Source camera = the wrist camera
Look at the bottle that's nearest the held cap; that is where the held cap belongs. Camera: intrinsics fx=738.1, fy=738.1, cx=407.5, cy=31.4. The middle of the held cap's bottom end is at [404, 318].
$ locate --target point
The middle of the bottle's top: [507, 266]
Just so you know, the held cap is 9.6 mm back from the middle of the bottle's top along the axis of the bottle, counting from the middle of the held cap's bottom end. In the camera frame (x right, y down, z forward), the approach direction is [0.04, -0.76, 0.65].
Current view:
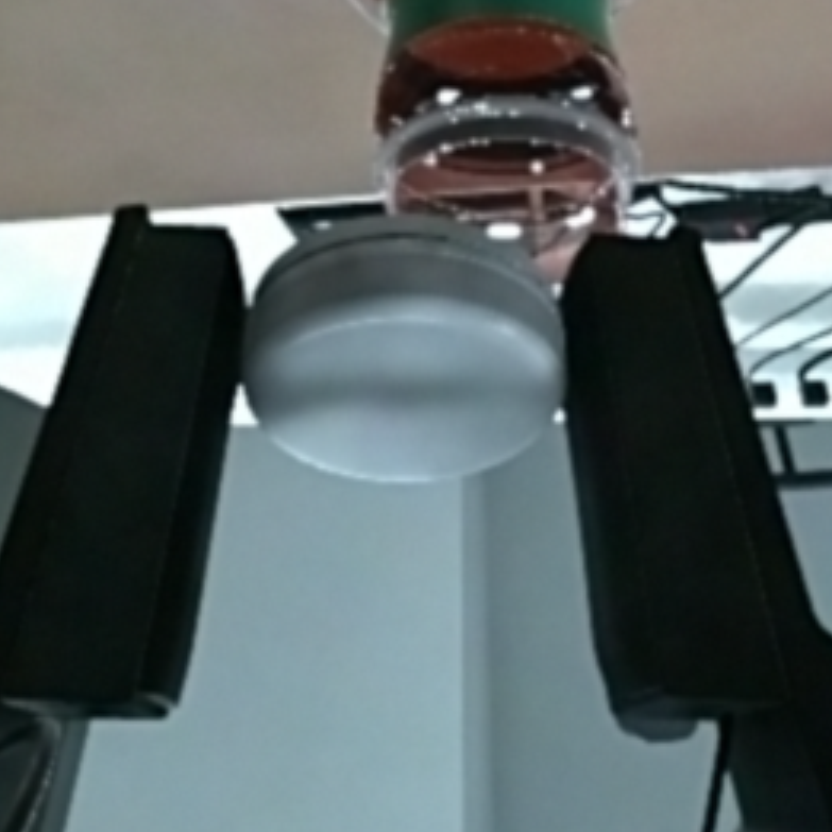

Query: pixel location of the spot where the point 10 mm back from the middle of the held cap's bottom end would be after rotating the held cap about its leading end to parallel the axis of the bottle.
[400, 401]
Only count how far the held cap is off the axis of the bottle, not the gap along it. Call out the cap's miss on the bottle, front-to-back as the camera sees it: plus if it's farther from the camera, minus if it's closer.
-5 mm
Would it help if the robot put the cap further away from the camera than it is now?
Yes
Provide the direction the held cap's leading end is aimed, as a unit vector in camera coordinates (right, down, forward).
[0.00, -0.56, 0.83]
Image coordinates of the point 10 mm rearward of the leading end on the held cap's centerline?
[403, 391]
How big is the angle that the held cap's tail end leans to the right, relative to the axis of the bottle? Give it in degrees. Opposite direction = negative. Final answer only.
3.2
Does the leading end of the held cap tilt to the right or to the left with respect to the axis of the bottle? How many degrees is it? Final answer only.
3.2 degrees left
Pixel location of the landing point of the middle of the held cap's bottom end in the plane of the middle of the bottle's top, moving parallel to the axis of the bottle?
[407, 249]
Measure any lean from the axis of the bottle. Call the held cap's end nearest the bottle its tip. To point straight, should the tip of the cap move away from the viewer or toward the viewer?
toward
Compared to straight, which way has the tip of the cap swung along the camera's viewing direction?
Away from the camera
